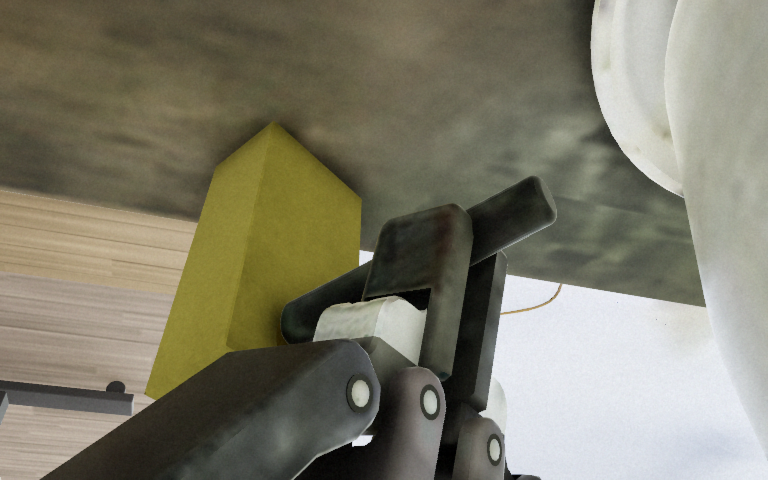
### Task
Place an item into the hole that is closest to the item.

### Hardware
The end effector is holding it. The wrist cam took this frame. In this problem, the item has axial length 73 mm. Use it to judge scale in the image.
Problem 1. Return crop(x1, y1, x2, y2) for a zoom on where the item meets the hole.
crop(250, 260, 380, 390)
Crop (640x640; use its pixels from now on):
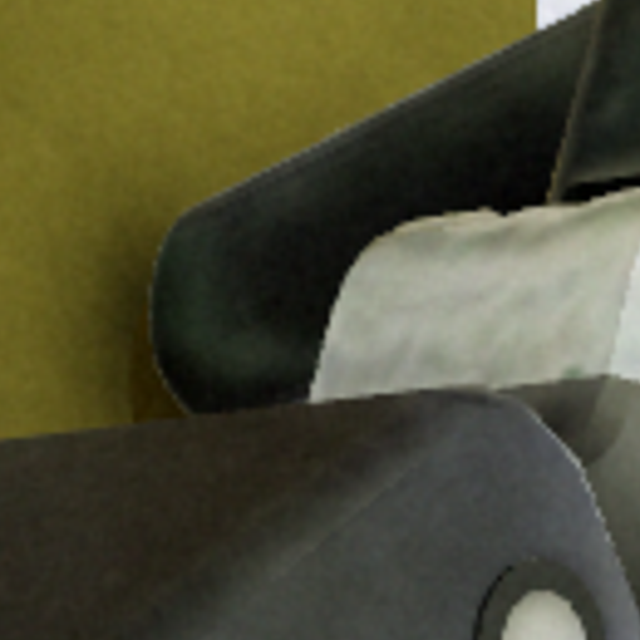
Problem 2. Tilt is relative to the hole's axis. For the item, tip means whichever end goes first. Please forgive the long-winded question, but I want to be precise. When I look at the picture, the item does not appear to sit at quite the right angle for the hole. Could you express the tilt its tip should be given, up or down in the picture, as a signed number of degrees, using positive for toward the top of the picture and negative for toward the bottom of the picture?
-3°
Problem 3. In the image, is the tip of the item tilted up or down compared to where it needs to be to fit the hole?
up
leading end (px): (199, 331)
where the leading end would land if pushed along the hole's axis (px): (184, 340)
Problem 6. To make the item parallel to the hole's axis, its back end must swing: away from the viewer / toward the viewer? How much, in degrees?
0 degrees
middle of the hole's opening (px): (223, 408)
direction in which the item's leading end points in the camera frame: [-0.79, 0.43, 0.43]
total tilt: 3 degrees
